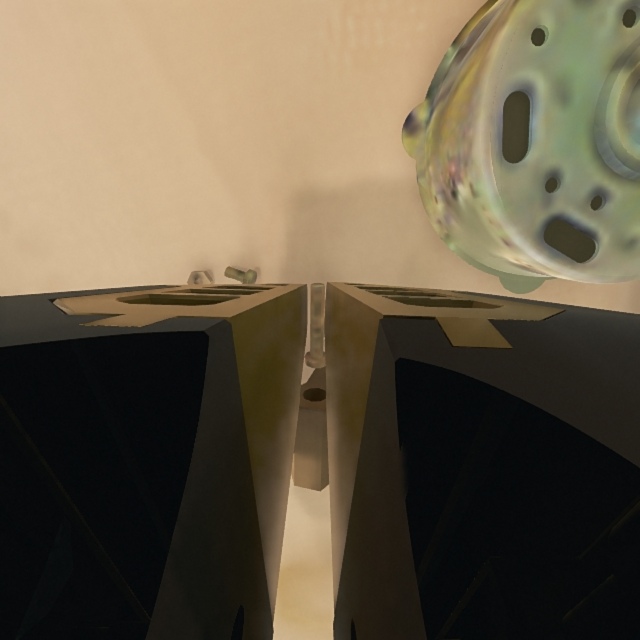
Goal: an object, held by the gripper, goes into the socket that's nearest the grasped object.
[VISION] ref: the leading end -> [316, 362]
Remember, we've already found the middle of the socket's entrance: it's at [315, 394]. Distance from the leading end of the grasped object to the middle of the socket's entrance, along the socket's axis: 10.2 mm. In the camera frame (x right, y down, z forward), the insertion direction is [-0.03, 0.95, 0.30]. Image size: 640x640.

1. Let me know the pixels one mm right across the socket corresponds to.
3.4
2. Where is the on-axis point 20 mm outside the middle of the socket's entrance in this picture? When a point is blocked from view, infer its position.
[316, 330]
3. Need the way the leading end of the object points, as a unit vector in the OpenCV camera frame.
[-0.02, 0.90, 0.43]
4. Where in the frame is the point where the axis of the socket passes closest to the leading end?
[316, 363]
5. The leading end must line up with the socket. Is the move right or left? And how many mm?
Left, 0.1 mm
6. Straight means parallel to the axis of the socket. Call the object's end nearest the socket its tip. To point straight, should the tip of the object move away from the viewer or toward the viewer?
toward
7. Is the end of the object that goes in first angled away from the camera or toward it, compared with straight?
away
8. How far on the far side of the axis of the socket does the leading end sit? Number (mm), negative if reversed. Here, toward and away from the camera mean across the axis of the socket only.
0.6
